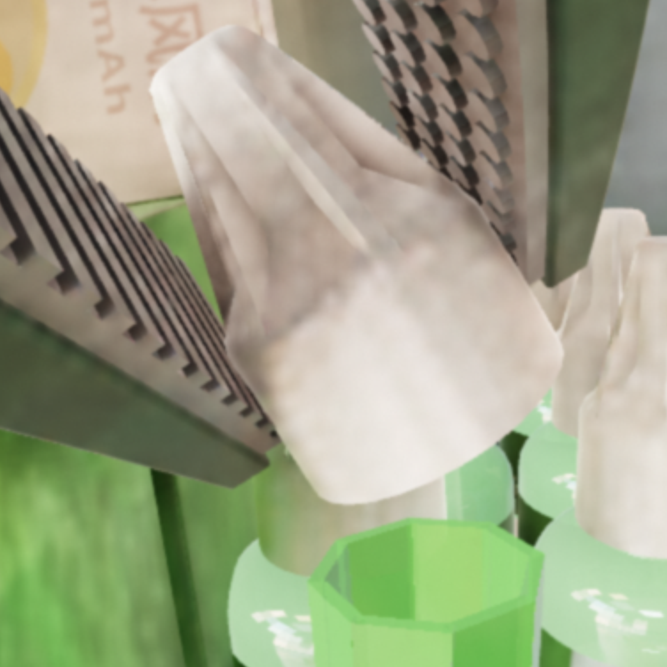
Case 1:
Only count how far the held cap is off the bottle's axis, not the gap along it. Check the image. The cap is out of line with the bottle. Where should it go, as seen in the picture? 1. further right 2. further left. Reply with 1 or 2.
2
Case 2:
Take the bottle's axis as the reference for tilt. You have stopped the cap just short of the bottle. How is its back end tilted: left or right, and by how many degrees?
Left, 26°
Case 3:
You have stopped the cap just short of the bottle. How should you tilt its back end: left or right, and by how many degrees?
Right, 26°
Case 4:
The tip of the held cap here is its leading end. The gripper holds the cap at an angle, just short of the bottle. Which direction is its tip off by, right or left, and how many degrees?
Right, 26 degrees
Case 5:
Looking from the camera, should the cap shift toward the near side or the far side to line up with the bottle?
Near side
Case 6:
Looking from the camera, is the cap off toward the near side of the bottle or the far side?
Far side
